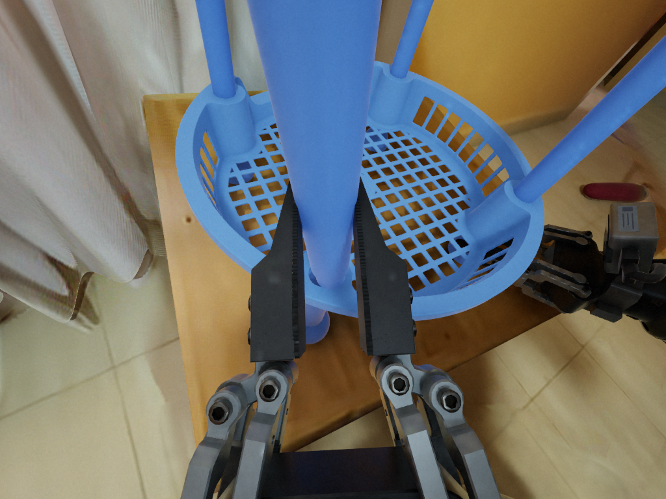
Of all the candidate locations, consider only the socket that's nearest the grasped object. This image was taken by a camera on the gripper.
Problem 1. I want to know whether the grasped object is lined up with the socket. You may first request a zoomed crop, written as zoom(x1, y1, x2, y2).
zoom(260, 190, 410, 340)
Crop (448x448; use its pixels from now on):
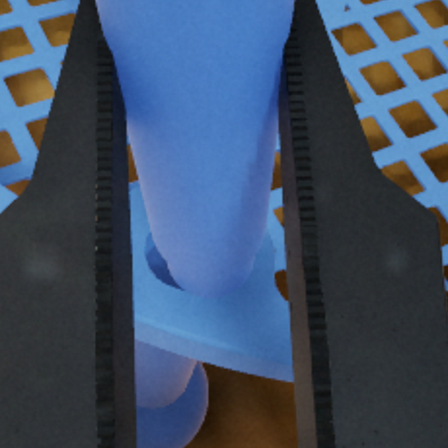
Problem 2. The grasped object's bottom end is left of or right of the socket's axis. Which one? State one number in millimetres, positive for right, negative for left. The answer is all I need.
5.0
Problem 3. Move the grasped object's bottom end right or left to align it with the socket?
Left
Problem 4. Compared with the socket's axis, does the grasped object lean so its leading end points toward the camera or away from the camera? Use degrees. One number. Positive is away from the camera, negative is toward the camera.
11
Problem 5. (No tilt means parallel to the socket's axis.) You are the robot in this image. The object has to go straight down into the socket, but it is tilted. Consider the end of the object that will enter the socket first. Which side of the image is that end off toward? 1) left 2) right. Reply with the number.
2
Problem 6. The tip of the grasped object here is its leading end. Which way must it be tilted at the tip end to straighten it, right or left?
left
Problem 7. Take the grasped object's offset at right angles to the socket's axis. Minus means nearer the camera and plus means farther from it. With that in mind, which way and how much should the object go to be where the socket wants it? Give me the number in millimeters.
+4.4 mm
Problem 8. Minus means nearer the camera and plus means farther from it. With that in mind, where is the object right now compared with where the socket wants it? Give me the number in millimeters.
-4.4 mm
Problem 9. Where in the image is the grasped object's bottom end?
(210, 257)
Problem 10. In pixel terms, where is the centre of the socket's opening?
(187, 251)
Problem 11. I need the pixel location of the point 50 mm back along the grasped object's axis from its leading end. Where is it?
(204, 154)
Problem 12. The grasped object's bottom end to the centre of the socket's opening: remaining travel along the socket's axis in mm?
8.6 mm
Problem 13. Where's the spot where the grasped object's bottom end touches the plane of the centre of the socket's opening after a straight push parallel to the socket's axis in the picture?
(204, 275)
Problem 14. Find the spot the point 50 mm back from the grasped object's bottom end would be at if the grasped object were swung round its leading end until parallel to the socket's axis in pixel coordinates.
(260, 114)
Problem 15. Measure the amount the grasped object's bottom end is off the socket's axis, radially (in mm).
6.7 mm
